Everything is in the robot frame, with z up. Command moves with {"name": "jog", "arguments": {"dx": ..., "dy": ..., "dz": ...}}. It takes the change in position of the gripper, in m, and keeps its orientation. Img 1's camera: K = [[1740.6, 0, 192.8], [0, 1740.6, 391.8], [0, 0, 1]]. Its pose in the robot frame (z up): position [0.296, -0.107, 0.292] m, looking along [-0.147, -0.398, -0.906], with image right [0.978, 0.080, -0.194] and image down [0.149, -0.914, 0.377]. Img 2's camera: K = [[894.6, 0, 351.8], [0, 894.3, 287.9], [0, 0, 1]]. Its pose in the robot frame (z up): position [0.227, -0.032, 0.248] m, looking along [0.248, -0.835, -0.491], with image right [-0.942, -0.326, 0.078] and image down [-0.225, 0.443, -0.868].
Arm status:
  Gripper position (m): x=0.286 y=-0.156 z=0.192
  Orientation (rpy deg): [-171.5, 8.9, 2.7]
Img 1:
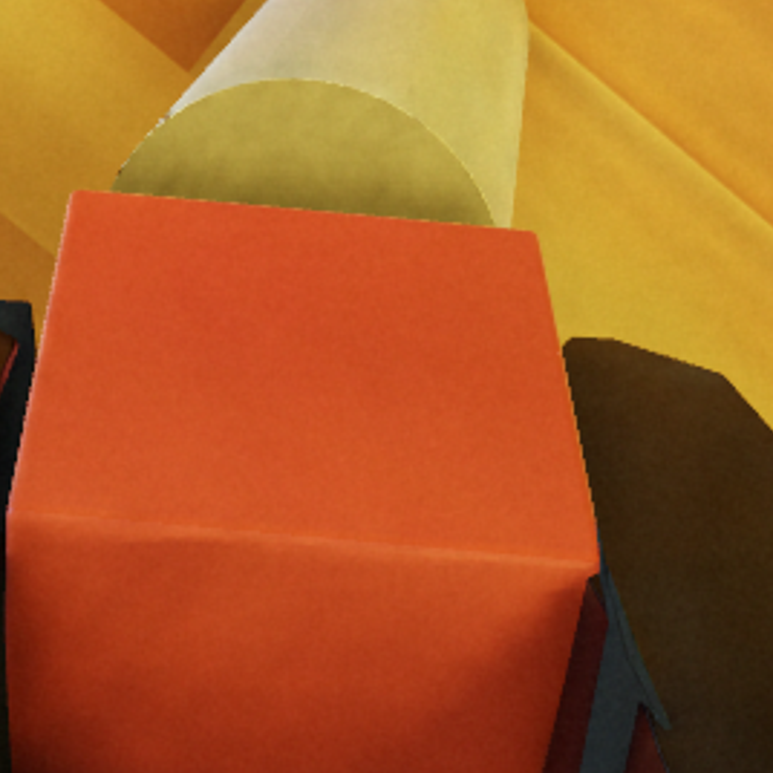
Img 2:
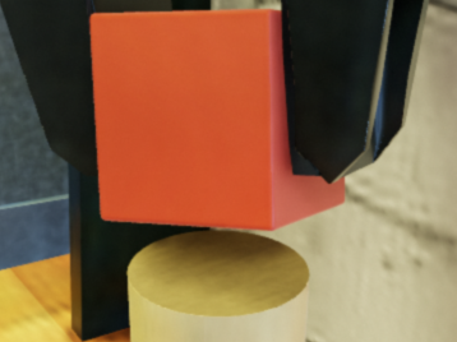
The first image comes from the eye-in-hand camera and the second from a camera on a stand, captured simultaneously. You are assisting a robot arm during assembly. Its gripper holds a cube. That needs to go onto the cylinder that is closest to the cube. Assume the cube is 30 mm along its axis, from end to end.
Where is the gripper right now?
x=0.286 y=-0.156 z=0.192
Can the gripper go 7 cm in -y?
{"name": "jog", "arguments": {"dx": 0.000, "dy": -0.070, "dz": 0.000}}
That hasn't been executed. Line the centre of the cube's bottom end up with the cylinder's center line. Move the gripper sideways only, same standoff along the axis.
{"name": "jog", "arguments": {"dx": -0.001, "dy": 0.005, "dz": 0.000}}
